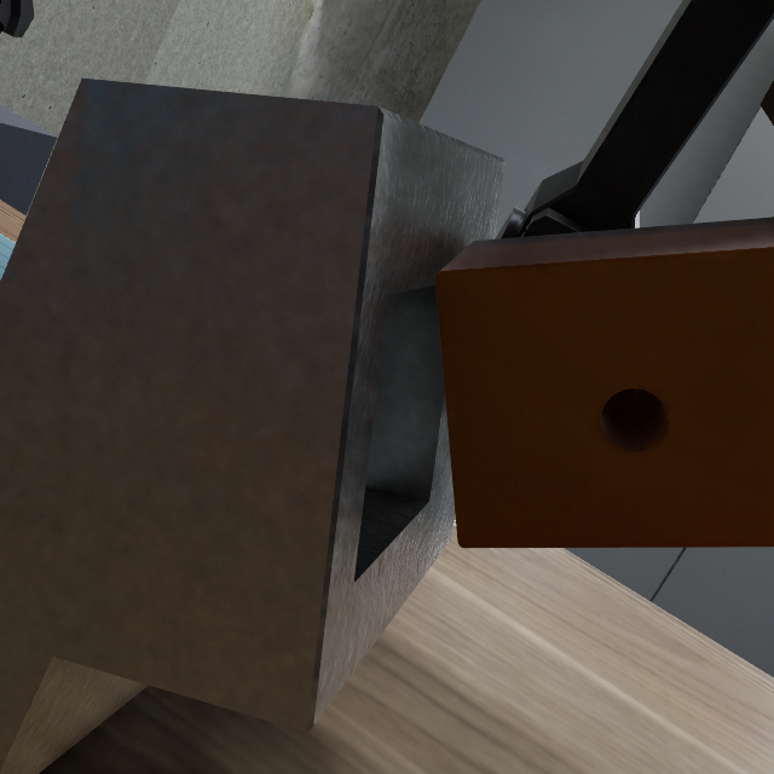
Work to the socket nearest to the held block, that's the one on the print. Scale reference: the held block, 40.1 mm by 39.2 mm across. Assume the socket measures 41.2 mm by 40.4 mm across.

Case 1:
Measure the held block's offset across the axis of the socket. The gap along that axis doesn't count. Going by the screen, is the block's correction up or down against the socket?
The correction is down on the screen.
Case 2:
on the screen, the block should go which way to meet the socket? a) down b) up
a
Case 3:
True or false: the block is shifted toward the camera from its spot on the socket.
False
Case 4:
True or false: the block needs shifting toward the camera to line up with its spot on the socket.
True
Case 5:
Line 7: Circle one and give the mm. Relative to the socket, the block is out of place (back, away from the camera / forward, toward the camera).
Back, away from the camera, 2 mm
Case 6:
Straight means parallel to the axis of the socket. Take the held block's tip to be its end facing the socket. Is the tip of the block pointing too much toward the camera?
Yes
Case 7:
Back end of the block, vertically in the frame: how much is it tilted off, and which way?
13°, up
